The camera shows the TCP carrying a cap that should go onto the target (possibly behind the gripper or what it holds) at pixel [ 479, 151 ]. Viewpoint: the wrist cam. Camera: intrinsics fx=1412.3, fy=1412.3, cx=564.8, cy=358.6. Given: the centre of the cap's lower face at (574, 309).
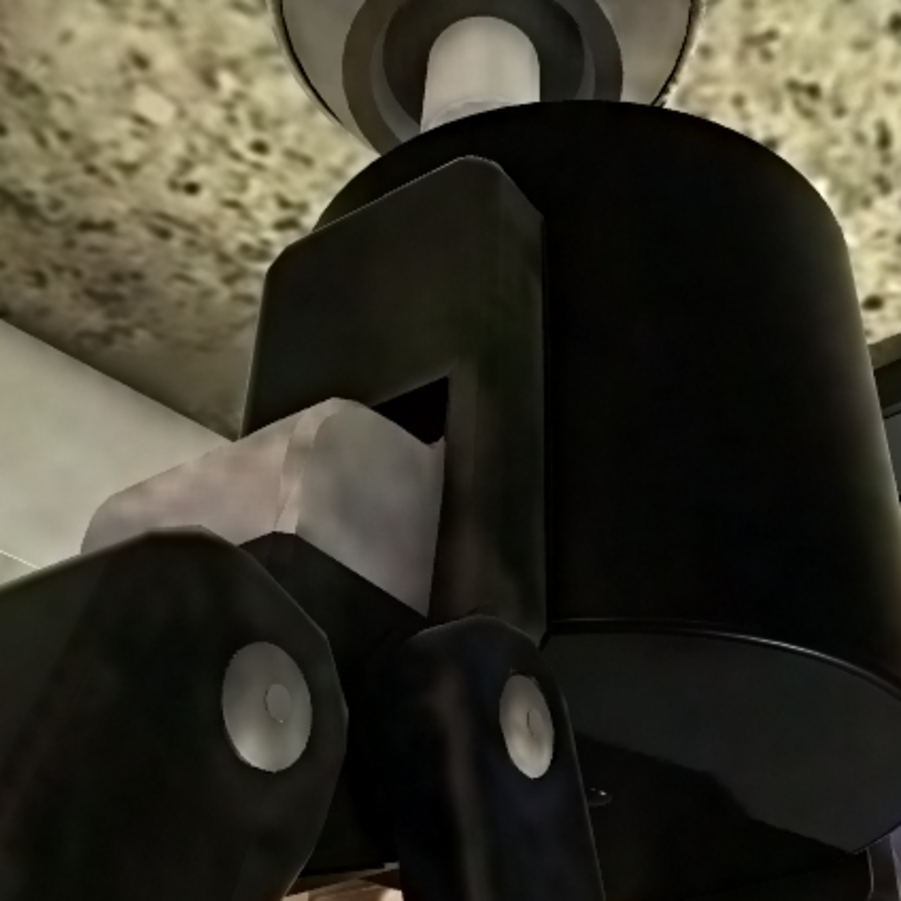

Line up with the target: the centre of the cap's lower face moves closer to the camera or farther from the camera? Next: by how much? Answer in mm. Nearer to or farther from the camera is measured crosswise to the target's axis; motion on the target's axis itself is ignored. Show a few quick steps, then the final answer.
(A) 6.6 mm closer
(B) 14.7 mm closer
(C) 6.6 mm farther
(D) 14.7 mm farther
Leading end at (574, 309), target at (479, 151)
Gap along the axis ≈ 16.6 mm
Pushed straight on, it lands at (571, 207)
Its miss has a component of 54.9 px farther from the camera
Scale that way ≈ 8.3 px/mm
Offset = 54.9 / 8.3 = 6.6 mm
Final answer: A
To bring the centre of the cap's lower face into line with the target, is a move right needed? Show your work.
Leading end at (574, 309), target at (479, 151)
Gap along the axis ≈ 16.6 mm
Pushed straight on, it lands at (571, 207)
Its miss has a component of 91.8 px right
Scale that way ≈ 9.91 px/mm
Offset = 91.8 / 9.91 = 9.3 mm
Final answer: No
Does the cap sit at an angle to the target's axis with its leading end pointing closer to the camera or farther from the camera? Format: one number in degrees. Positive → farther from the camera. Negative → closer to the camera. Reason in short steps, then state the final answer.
If it were straight, the cap would be seen about 39° from end-on
It's seen about 49° from end-on
Its tail end leans 49 - 39 = 10° farther from the camera, so its leading end points closer to the camera
Final answer: -10
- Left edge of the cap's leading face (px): (299, 310)
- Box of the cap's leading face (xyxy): [299, 97, 849, 465]
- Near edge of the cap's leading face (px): (585, 97)
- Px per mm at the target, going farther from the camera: 8.6
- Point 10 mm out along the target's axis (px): (476, 209)
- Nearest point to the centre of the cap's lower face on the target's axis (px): (474, 251)
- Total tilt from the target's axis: 10 degrees
